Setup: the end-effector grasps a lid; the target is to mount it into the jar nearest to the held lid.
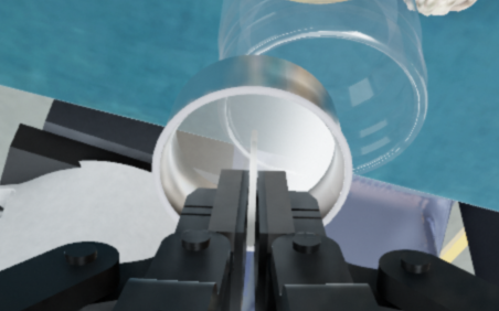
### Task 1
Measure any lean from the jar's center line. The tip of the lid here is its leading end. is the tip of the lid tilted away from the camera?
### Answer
yes
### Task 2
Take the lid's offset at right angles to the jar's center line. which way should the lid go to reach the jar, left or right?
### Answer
right
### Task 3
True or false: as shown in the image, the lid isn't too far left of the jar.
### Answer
False
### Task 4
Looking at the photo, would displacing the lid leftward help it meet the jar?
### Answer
No
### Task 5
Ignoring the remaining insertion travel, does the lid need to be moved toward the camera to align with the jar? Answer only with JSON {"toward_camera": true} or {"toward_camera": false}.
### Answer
{"toward_camera": false}
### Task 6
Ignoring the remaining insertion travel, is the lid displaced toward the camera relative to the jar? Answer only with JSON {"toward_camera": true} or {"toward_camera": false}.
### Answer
{"toward_camera": true}
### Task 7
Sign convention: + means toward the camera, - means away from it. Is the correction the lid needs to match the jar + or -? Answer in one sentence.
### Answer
The correction is -.
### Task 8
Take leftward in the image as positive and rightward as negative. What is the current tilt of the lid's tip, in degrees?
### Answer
1.8°
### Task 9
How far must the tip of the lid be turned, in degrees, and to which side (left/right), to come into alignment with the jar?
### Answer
1.8 degrees, right
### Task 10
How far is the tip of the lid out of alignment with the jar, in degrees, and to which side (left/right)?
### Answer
1.8 degrees, left
